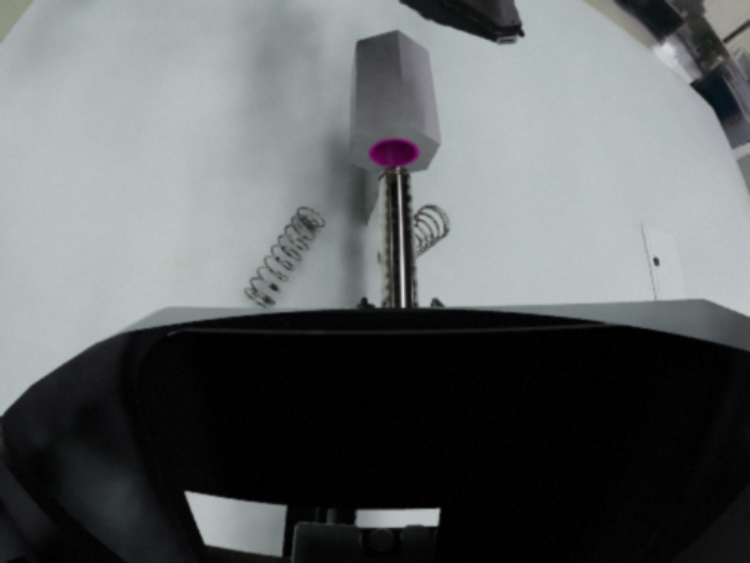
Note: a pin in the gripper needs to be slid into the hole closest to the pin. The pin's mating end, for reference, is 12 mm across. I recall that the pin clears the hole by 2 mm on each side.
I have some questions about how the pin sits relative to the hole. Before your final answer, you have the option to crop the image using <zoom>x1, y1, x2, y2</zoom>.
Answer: <zoom>310, 120, 480, 290</zoom>
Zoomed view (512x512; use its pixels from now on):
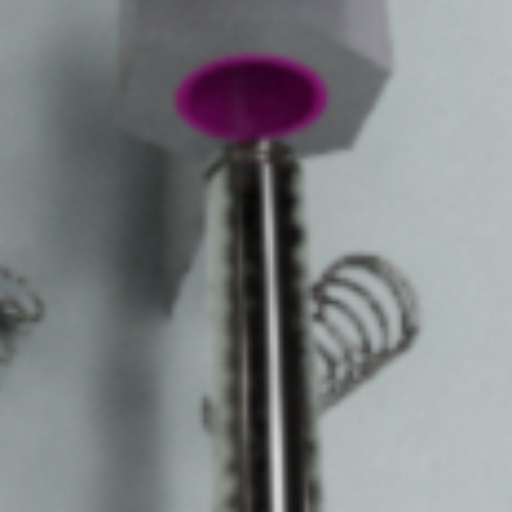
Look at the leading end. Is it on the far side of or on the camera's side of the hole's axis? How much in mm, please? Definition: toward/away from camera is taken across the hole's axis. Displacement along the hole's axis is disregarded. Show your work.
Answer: Leading end at [254, 164], hole at [251, 100]
Gap along the axis ≈ 7.2 mm
Pushed straight in, it lands at [252, 117]
Its miss has a component of 16.9 px away from the camera
Scale that way ≈ 4.48 px/mm
Offset = 16.9 / 4.48 = 3.8 mm
=> Far side, 3.8 mm
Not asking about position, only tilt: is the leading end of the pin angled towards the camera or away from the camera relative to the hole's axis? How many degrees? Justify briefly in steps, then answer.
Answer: If it were straight, the pin would be seen about 58° from end-on
It's seen about 53° from end-on
Its back end leans 58 - 53 = 5° towards the camera, so its leading end points away from the camera
=> Away, 5°
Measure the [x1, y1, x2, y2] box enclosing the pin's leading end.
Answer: [205, 135, 302, 192]
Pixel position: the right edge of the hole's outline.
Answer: [316, 97]
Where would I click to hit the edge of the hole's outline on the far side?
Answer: [253, 135]
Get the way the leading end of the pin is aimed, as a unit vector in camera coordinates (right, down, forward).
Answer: [-0.01, -0.93, 0.36]
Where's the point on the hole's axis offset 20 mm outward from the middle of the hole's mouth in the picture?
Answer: [258, 241]
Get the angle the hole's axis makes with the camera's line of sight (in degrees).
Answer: 55°
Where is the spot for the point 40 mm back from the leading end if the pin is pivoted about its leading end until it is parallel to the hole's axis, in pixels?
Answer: [266, 475]
